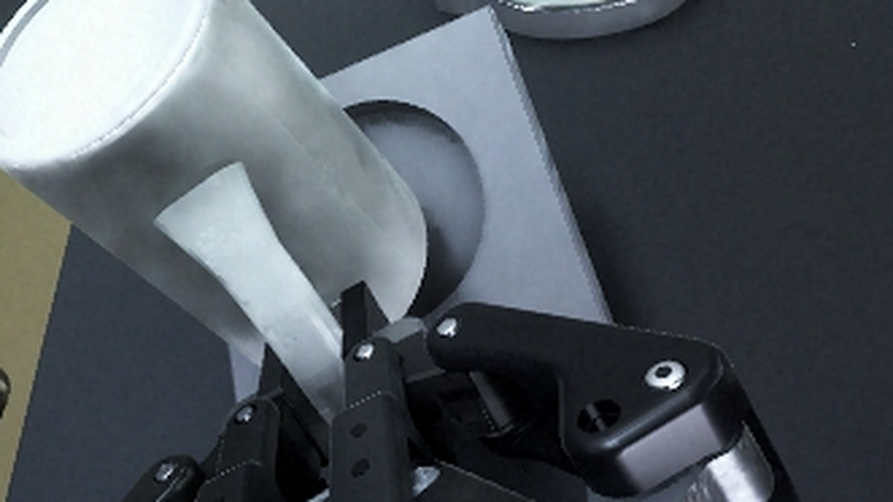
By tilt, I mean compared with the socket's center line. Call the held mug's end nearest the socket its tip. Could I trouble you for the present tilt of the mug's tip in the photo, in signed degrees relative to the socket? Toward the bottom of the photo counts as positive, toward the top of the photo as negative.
+12°
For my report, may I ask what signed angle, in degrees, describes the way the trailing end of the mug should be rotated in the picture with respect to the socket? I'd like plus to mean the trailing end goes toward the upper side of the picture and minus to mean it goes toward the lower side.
-12°
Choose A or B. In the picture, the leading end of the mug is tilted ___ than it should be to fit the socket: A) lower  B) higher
A
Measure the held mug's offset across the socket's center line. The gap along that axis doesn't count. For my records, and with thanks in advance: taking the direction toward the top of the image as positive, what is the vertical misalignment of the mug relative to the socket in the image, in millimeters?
-23.1 mm
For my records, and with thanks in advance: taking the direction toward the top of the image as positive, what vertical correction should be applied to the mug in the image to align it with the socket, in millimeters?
+23.1 mm
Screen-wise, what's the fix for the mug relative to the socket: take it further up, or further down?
Take it further up on the screen.
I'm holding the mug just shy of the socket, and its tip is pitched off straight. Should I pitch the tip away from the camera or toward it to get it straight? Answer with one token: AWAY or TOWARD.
AWAY
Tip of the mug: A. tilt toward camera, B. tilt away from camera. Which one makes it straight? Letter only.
B
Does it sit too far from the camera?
Yes.
